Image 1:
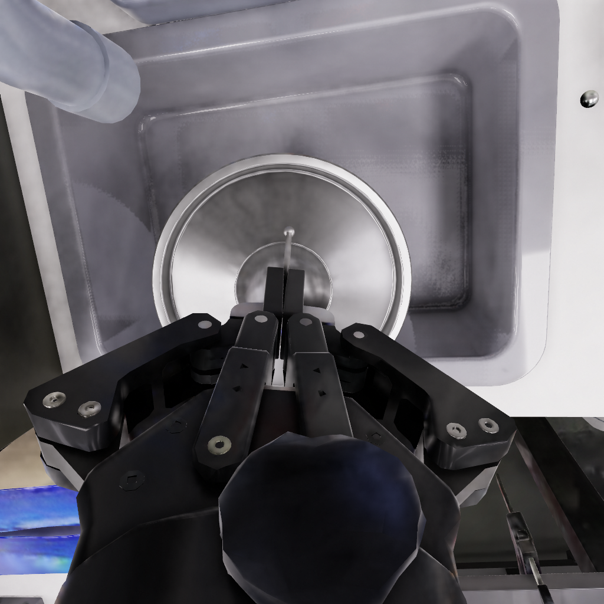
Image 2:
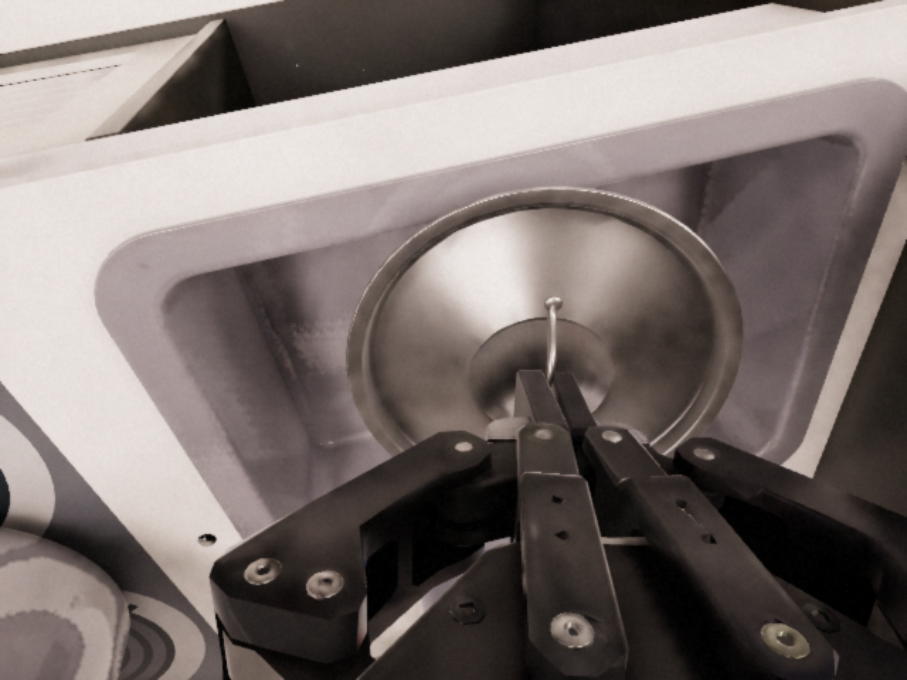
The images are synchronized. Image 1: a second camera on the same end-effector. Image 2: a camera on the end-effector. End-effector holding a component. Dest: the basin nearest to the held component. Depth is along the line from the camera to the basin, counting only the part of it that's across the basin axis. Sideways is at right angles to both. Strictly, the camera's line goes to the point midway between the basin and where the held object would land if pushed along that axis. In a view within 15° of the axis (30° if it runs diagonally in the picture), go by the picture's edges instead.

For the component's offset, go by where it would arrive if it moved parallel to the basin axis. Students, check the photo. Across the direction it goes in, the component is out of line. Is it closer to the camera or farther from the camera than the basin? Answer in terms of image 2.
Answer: Closer

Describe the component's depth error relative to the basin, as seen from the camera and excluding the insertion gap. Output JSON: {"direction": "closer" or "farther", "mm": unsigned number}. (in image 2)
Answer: {"direction": "closer", "mm": 32.6}

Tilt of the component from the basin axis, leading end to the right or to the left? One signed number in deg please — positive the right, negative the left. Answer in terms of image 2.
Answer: 10

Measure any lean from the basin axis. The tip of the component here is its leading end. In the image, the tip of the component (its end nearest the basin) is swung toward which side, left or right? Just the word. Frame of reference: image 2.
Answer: right

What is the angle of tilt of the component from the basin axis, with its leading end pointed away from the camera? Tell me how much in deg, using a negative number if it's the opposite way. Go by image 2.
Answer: 7

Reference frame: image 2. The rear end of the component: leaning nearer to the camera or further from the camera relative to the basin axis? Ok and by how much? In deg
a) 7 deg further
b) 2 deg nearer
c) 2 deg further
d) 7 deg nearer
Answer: d
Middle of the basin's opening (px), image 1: (276, 214)
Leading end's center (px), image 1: (283, 285)
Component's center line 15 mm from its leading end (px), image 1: (283, 293)
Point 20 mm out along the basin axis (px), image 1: (266, 217)
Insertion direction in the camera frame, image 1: [0.17, -0.24, 0.96]
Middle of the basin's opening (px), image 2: (537, 394)
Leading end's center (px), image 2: (537, 360)
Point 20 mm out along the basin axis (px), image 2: (555, 431)
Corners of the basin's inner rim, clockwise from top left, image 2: (137, 287), (876, 124), (772, 457), (305, 580)
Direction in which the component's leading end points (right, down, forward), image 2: [0.02, -0.56, 0.83]
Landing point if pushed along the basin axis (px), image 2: (521, 329)
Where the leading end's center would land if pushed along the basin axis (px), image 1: (290, 278)

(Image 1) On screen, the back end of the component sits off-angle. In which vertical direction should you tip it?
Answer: Up

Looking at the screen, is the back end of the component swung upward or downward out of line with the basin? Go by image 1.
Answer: downward
